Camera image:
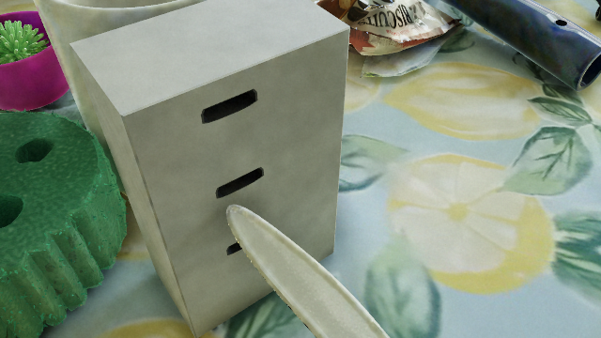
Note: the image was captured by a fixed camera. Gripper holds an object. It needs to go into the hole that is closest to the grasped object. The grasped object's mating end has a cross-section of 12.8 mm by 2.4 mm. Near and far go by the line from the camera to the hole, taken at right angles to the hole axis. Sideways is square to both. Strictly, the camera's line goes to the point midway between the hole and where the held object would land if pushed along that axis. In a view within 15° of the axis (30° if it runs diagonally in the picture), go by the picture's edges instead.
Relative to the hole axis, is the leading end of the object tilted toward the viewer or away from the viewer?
toward
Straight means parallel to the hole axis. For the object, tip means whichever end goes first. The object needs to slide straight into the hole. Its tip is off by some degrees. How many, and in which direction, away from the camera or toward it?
13 degrees, toward the camera.
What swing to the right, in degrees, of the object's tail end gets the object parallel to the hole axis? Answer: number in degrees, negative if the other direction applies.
-4
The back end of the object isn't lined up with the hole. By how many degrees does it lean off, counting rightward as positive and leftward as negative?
+4°
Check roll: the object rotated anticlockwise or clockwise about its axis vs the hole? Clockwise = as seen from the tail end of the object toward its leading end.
anticlockwise
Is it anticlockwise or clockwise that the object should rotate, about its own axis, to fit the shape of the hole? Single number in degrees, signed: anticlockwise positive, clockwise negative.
-8
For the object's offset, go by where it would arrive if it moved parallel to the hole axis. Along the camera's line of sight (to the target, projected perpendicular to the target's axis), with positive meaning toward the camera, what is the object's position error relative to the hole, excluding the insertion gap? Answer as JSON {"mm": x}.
{"mm": -1.8}
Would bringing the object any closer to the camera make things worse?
No
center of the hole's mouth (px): (240, 183)
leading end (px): (228, 206)
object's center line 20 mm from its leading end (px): (273, 254)
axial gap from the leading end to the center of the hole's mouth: 0.0026 m
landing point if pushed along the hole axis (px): (224, 200)
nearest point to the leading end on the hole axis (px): (244, 188)
